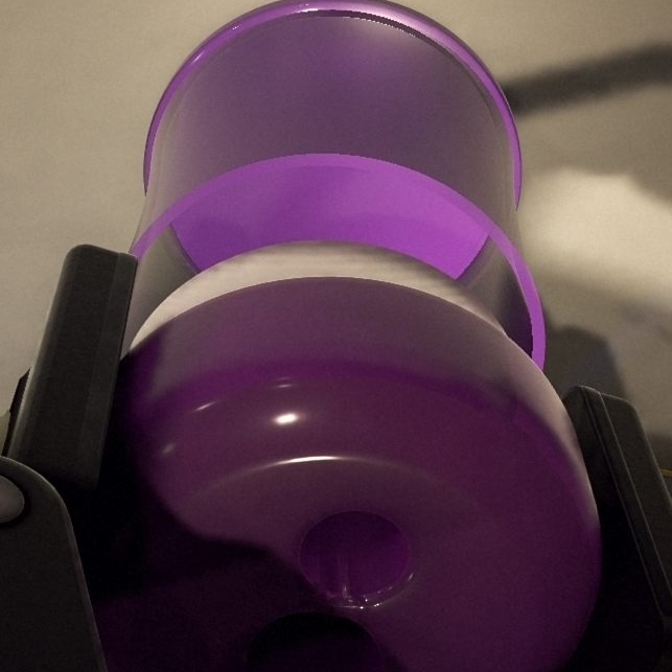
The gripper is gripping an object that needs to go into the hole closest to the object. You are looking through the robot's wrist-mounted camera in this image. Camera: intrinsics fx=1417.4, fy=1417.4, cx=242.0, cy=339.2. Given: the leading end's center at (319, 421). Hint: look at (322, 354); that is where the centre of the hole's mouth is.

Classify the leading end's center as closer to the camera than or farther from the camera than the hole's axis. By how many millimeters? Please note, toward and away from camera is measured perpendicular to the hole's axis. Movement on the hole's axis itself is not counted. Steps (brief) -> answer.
Leading end at (319, 421), hole at (322, 354)
Gap along the axis ≈ 6.4 mm
Pushed straight in, it lands at (321, 385)
Its miss has a component of 31.0 px farther from the camera
Scale that way ≈ 8.39 px/mm
Offset = 31.0 / 8.39 = 3.7 mm
So: farther, 3.7 mm

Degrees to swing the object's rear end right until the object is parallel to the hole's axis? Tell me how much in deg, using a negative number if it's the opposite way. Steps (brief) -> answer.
Leading end at (319, 421)
20 mm back along its center line: (325, 556)
If it were straight, that would be at (313, 556)
The difference has a component of 12.4 px right
At about 11.79 px/mm, that's 12.4 / 11.79 = 1.1 mm
Its rear end leans asin(1.1 / 20) = 3° that way, so its leading end points left
So: -3

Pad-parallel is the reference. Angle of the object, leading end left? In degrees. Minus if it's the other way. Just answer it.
0
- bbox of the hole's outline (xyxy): [118, 165, 532, 517]
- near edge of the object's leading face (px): (327, 239)
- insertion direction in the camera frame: [0.07, -0.52, 0.85]
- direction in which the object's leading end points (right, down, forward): [0.02, -0.52, 0.85]
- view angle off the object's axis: 35°
